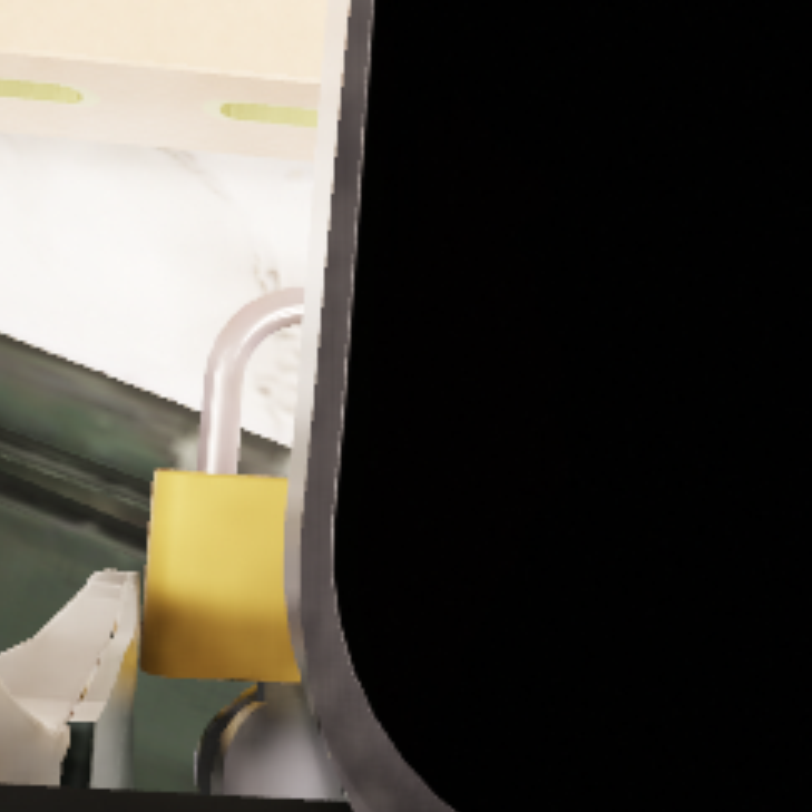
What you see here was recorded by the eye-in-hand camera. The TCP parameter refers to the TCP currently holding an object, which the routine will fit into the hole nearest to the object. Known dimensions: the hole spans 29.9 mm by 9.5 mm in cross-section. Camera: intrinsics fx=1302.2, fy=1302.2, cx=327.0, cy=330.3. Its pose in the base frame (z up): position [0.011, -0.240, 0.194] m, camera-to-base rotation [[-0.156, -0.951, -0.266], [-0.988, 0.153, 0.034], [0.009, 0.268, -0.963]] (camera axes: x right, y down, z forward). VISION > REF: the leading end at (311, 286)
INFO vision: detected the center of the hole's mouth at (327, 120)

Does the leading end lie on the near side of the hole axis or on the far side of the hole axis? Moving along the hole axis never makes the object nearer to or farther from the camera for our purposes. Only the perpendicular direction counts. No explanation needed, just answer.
near side
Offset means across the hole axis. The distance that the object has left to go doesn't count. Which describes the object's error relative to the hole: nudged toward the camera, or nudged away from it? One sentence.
It's nudged toward the camera.
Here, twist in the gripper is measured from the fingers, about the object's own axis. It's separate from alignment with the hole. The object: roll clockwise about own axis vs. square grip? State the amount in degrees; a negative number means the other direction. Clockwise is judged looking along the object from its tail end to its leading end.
7
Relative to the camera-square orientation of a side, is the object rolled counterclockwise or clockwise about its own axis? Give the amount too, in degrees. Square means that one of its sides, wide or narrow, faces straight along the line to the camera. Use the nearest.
9° clockwise
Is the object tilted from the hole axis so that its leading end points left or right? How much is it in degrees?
1° left
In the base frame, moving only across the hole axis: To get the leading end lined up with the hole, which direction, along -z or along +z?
-z
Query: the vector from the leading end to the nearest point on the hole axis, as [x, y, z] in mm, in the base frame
[-4.1, 0.7, -10.7]
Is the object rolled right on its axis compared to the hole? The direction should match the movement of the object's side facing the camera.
yes
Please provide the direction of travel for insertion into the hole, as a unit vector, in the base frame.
[0.90, -0.24, -0.36]
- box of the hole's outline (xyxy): [219, 102, 435, 137]
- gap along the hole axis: 24.6 mm
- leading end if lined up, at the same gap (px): (311, 297)
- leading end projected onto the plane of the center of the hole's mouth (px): (328, 97)
